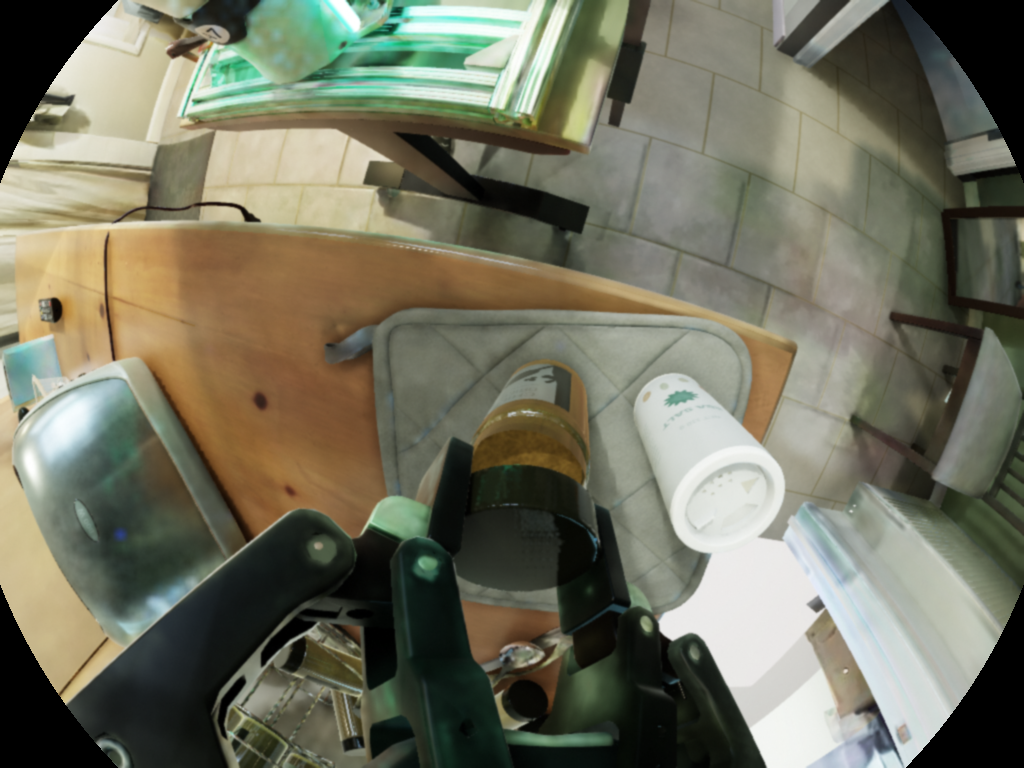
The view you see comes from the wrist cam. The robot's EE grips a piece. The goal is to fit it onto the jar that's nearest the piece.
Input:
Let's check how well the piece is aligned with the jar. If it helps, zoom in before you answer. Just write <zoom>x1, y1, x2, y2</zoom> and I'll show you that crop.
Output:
<zoom>400, 410, 630, 640</zoom>
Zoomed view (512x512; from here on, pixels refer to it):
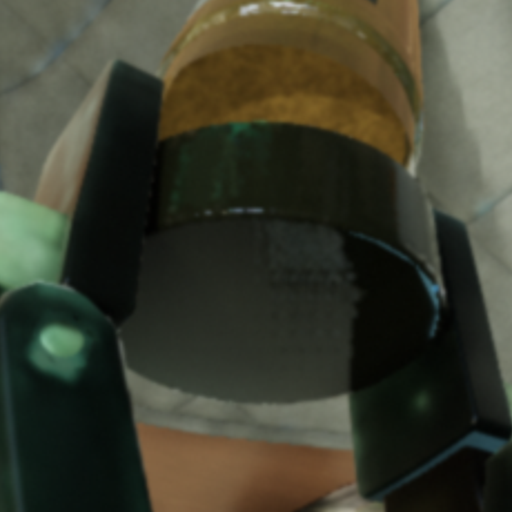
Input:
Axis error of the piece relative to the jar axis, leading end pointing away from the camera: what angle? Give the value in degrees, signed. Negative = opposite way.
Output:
-14
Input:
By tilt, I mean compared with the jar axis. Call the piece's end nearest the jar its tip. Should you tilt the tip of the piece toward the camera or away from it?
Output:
away
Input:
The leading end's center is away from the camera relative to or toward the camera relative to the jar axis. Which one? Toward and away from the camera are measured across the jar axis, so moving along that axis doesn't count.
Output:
away
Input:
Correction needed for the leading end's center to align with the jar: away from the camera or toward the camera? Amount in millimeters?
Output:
3 mm toward
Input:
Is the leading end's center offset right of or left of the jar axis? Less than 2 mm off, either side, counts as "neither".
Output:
neither
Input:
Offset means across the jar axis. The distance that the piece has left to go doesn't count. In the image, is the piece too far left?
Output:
No
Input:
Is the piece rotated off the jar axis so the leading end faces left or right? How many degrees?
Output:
10° left
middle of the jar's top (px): [280, 142]
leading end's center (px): [263, 239]
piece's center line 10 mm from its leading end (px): [261, 302]
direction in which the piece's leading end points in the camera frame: [0.04, -0.53, 0.85]
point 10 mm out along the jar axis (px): [270, 178]
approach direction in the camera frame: [0.16, -0.28, 0.95]
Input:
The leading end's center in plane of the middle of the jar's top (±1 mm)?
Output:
no
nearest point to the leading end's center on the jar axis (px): [258, 222]
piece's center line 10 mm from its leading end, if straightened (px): [251, 287]
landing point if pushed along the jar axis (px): [284, 158]
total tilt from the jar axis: 17°
